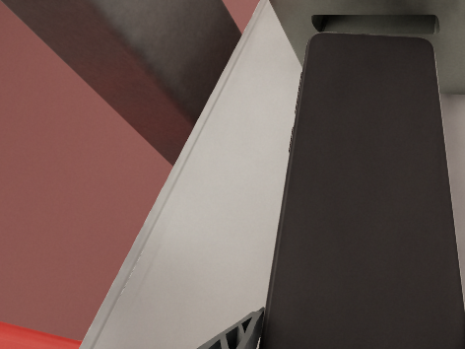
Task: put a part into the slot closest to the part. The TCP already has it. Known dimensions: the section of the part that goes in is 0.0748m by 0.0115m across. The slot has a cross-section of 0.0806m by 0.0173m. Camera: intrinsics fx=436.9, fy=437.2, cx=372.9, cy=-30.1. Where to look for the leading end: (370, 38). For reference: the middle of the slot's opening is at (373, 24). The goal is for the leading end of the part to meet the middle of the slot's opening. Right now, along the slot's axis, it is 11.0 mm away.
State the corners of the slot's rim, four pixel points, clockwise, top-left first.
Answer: (308, 14), (437, 14), (440, 34), (316, 33)
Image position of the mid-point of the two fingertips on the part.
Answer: (364, 316)
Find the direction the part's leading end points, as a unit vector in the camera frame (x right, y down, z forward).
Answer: [0.00, -0.67, 0.75]
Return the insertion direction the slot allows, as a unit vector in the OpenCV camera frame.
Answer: [0.18, -0.66, 0.73]
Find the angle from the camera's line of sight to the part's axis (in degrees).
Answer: 51°
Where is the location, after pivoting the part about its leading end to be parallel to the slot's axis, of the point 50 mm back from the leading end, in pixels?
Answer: (352, 113)
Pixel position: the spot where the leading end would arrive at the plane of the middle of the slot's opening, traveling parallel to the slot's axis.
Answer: (373, 24)
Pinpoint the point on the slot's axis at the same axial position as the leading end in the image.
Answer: (370, 38)
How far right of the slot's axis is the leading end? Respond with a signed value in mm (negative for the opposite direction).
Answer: +0.1
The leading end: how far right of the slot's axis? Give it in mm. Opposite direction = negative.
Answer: +0.1
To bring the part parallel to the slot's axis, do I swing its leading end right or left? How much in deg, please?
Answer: Right, 10°
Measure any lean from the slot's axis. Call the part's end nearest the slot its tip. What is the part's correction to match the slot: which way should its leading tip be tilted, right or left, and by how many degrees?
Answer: Right, 10 degrees
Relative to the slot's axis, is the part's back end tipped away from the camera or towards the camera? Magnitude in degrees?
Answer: Towards, 2°
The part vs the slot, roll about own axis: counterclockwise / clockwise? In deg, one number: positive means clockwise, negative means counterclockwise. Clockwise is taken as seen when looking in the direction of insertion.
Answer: +15
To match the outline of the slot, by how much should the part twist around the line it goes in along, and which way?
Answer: Anticlockwise, 15°.
